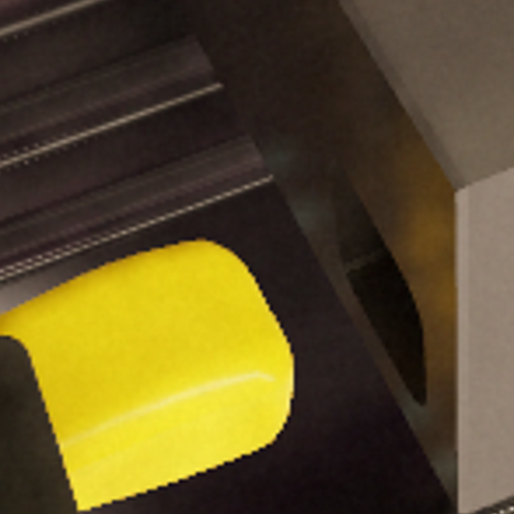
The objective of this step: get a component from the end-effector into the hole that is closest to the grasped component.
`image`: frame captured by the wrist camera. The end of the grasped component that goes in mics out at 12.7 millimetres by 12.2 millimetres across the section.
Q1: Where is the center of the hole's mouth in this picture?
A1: [378, 285]
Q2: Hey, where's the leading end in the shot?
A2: [271, 328]
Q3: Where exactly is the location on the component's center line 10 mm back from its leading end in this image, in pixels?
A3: [130, 381]
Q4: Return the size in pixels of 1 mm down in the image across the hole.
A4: 14.9
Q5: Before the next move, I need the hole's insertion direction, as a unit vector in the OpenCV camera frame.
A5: [0.93, -0.36, 0.10]
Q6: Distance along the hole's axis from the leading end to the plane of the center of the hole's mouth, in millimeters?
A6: 8.3 mm
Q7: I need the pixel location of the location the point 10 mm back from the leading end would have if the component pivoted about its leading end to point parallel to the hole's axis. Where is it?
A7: [130, 385]
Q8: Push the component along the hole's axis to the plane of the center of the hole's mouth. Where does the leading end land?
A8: [386, 282]
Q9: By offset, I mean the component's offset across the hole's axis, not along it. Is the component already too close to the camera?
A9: Yes
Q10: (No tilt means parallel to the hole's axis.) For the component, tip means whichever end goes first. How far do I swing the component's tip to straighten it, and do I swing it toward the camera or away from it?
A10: 4°, toward the camera
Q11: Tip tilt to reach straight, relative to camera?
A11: 4° toward the camera.
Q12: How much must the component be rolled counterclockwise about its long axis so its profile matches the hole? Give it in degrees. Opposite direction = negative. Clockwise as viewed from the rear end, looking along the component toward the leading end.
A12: +6
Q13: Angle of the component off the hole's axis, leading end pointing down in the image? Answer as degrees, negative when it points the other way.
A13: +1
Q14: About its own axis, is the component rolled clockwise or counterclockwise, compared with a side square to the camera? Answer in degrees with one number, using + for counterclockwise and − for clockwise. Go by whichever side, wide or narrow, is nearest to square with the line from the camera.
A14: +25
